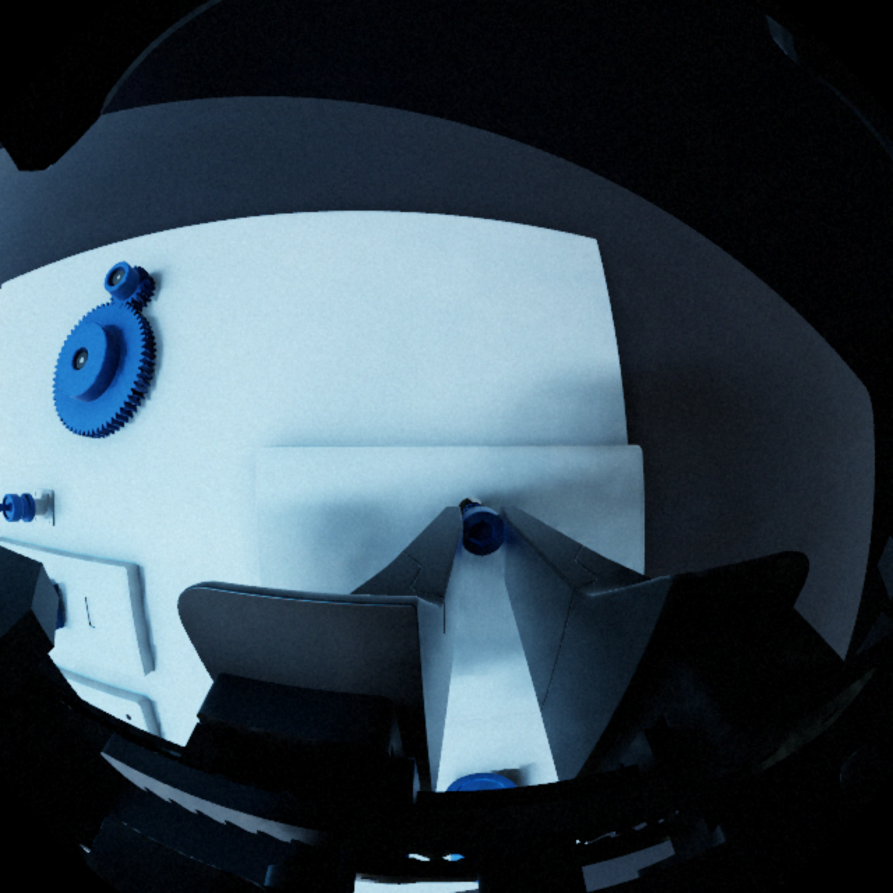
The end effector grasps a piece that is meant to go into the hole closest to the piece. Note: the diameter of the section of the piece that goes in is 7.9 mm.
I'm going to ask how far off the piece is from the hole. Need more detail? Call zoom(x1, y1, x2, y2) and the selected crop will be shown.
zoom(430, 450, 570, 590)
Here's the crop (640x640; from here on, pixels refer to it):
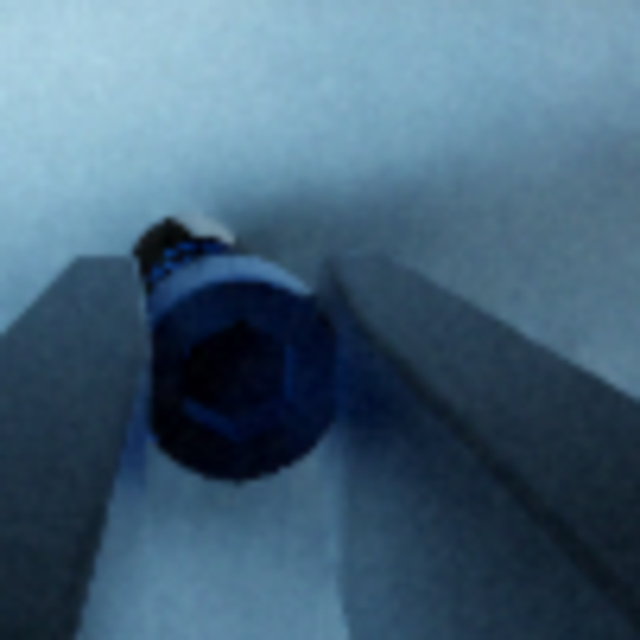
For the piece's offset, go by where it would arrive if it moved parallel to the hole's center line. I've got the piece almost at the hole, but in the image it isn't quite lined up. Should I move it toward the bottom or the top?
top
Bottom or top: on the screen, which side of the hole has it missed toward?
bottom
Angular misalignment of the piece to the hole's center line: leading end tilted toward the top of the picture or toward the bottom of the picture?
Up
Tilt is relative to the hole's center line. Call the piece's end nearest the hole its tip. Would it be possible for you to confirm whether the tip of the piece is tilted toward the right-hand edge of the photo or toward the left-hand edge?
It is tilted toward the right-hand edge.
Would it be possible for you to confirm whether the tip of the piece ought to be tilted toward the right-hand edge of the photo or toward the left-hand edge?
It ought to be tilted toward the left-hand edge.
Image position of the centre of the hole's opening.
[187, 274]
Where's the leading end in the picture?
[202, 288]
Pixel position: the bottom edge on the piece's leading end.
[201, 341]
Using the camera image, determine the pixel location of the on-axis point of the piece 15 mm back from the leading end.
[220, 333]
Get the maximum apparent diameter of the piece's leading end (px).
108
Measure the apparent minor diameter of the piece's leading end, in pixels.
104
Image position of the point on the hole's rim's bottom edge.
[187, 334]
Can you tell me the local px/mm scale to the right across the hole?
12.8
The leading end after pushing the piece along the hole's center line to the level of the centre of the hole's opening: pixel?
[189, 285]
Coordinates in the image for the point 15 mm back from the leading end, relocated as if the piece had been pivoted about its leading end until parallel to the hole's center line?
[255, 301]
